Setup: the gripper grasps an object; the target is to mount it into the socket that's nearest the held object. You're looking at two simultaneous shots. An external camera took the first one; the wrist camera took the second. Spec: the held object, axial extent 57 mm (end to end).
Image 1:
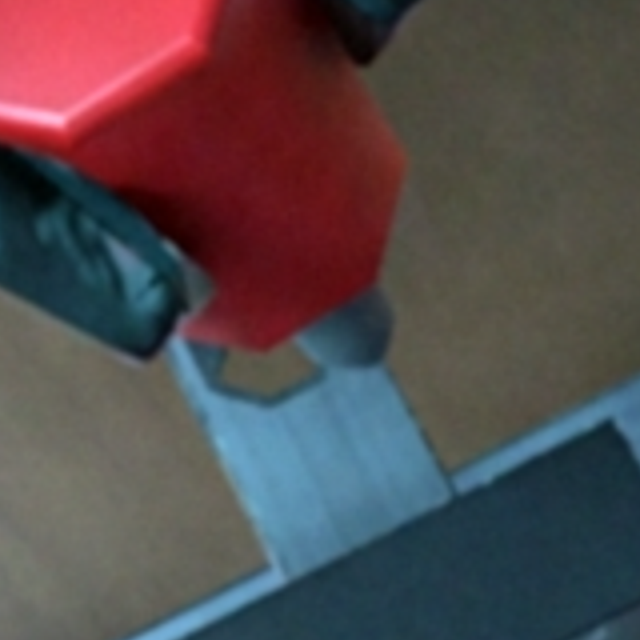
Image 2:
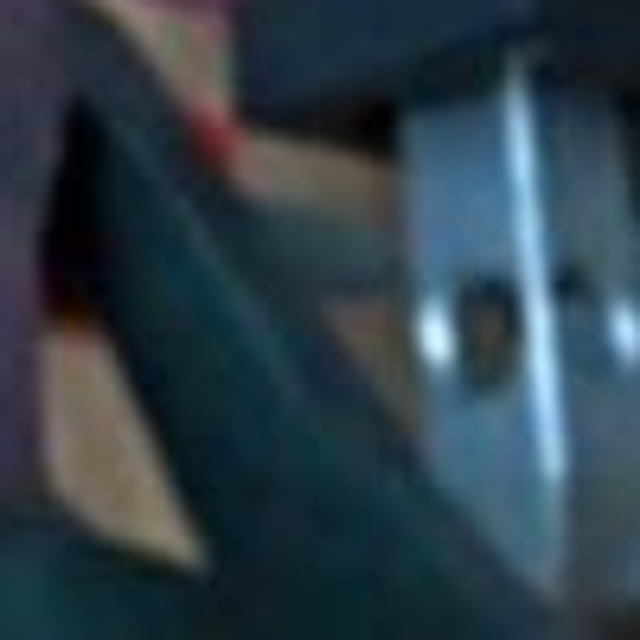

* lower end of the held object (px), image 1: [368, 349]
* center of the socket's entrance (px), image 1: [264, 331]
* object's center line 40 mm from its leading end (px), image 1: [173, 104]
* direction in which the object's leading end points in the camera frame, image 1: [0.18, 0.31, 0.93]
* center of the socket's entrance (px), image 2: [476, 330]
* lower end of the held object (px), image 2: [396, 272]
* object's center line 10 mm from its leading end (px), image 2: [310, 252]
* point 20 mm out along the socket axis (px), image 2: [257, 288]
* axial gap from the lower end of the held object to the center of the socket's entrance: 2 mm
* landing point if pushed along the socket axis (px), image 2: [419, 276]
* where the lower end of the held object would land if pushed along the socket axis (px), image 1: [369, 361]
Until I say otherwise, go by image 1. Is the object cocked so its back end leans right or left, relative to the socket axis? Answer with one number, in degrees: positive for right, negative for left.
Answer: -10.1
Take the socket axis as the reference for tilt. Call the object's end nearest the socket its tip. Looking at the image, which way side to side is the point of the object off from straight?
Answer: Right
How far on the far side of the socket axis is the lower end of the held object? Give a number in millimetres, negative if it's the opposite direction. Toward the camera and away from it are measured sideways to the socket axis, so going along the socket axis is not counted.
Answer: -3
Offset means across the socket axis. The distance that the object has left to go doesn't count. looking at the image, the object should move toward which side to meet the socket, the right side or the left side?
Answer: the left side
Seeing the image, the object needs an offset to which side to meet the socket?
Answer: The left
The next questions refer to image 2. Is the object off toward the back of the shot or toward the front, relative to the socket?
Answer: Toward the back
